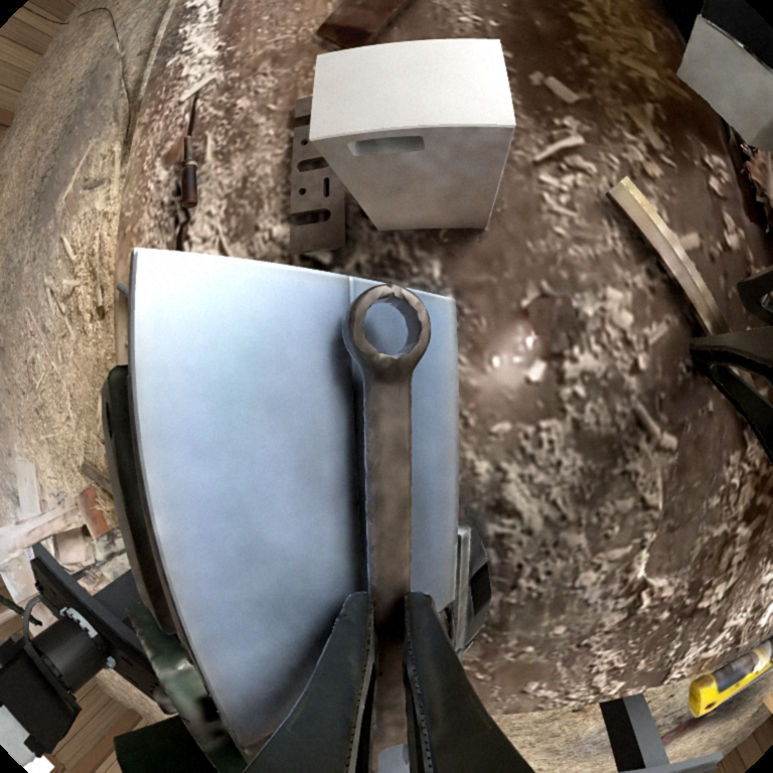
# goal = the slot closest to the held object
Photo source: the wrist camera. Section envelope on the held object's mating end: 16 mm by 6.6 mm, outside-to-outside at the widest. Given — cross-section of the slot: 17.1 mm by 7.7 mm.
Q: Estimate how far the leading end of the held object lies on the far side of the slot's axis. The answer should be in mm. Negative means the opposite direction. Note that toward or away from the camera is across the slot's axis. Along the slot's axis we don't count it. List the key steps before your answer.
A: Leading end at (387, 286), slot at (386, 145)
Gap along the axis ≈ 34.9 mm
Pushed straight in, it lands at (386, 127)
Its miss has a component of 18.6 px to the near side
Scale that way ≈ 2.26 px/mm
Offset = 18.6 / 2.26 = 8.2 mm
So: -8.2

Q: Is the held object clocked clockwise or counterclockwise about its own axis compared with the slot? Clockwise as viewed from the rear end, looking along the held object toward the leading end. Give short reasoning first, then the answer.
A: Across its leading end, its midline runs from (363, 284) to (410, 289)
Matched to the slot, that would run from (363, 287) to (412, 285)
So it's rolled about 32° clockwise
So: Clockwise

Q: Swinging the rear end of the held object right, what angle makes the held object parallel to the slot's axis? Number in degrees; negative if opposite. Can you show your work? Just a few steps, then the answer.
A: Leading end at (387, 286)
50 mm back along its center line: (385, 546)
If it were straight, that would be at (388, 532)
The difference has a component of 3.2 px left
At about 4.91 px/mm, that's 3.2 / 4.91 = 0.7 mm
Its rear end leans asin(0.7 / 50) = 1° that way, so its leading end points right
So: 1

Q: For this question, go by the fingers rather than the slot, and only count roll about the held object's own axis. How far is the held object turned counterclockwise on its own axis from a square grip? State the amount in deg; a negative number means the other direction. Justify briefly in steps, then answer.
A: Across its leading end, its midline runs from (363, 284) to (410, 289)
Square in the fingers, that would run from (362, 286) to (412, 286)
So it's rolled about 22° clockwise
So: -22

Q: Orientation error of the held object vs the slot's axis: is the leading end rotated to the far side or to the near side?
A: Far side

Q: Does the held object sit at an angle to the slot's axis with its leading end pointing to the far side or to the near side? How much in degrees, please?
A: Far side, 7°
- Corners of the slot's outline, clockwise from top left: (345, 142), (422, 134), (425, 151), (354, 157)
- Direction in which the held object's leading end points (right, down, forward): [0.01, -1.00, -0.01]
